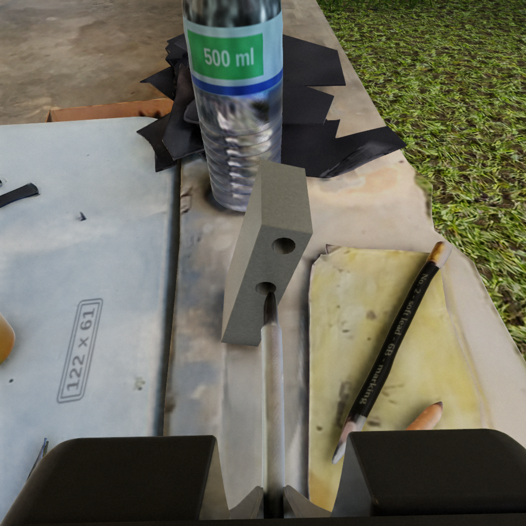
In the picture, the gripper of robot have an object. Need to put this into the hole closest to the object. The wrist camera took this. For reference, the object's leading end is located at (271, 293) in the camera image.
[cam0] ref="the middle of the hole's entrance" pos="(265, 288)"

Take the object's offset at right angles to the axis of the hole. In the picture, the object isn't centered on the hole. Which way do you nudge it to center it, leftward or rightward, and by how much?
Leftward, 2.9 mm

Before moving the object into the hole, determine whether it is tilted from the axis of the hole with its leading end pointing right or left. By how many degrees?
Right, 1.1°

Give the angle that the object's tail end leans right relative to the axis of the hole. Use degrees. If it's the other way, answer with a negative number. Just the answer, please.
-1.1

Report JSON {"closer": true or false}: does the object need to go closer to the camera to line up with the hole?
{"closer": true}
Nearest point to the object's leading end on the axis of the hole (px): (265, 291)
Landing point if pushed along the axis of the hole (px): (271, 291)
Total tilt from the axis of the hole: 3.7°
